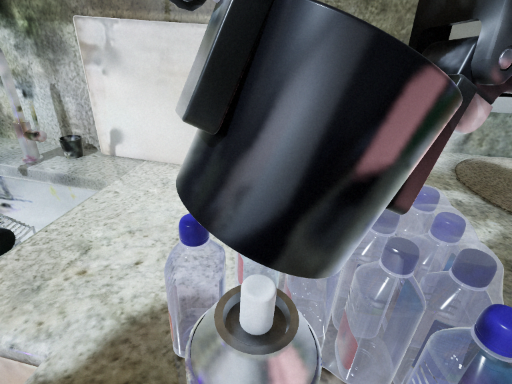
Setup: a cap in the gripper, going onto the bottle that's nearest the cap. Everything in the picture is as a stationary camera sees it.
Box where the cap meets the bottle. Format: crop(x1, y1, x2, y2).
crop(120, 80, 390, 350)
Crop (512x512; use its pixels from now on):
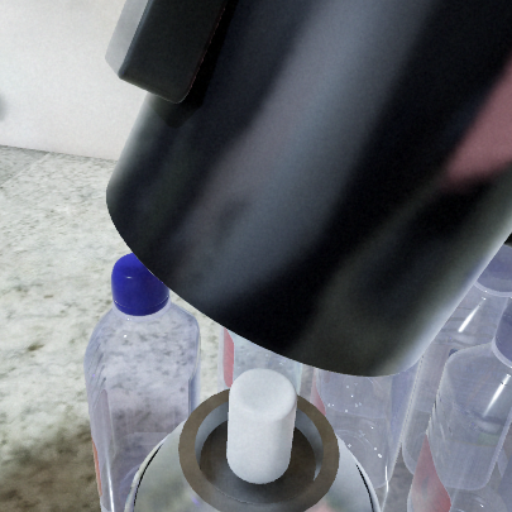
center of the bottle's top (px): [263, 389]
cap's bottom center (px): [270, 251]
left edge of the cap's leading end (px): [114, 174]
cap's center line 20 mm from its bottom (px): [336, 135]
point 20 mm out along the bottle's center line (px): [270, 296]
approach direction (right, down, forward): [-0.05, 0.88, 0.47]
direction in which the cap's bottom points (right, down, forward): [-0.45, 0.83, 0.33]
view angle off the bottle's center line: 44°
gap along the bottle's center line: 28.3 mm
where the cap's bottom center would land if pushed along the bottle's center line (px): [260, 388]
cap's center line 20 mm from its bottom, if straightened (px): [280, 125]
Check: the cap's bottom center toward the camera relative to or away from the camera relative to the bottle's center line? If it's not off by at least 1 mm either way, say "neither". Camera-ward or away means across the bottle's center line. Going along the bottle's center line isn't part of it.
neither
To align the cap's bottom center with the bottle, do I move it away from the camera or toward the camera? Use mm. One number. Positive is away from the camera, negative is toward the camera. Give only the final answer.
-0.1
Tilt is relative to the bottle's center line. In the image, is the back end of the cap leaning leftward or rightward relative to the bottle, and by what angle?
Rightward, 23°
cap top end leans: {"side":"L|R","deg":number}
{"side":"R","deg":23}
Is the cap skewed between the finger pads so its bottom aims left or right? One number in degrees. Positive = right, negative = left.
1
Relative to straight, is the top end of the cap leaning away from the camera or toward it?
It leans 8 degrees away from the camera.
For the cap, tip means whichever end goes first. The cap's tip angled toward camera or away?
toward
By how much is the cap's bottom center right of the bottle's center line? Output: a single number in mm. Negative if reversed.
-0.5
